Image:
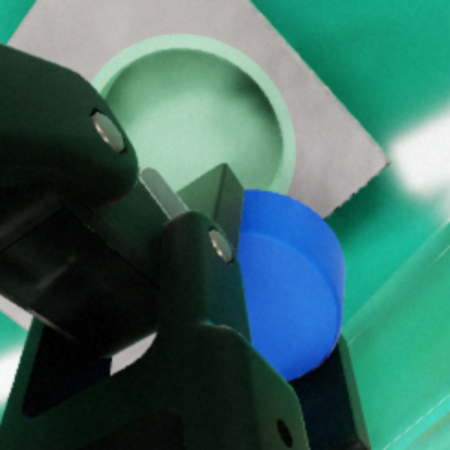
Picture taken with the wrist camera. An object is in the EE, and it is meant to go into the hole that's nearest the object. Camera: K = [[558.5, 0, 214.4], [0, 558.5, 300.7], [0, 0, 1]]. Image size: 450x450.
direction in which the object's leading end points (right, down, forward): [0.22, -0.56, 0.80]
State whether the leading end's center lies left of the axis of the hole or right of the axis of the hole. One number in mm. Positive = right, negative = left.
19.7
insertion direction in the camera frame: [0.08, -0.49, 0.87]
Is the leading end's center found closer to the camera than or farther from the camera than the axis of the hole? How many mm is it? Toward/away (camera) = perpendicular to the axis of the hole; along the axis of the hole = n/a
20.3 mm farther
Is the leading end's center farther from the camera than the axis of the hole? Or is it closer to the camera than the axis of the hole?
farther
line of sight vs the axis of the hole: 17°
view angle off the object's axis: 33°
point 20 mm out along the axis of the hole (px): [169, 186]
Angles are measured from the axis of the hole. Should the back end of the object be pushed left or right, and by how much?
Right, 7°
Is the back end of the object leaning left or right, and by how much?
Left, 7°
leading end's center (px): [256, 270]
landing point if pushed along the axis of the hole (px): [256, 260]
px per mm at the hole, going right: 4.8
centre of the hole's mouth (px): [183, 156]
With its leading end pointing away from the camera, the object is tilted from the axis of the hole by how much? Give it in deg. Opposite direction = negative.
-7
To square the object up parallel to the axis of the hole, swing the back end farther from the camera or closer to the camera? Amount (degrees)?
7° closer
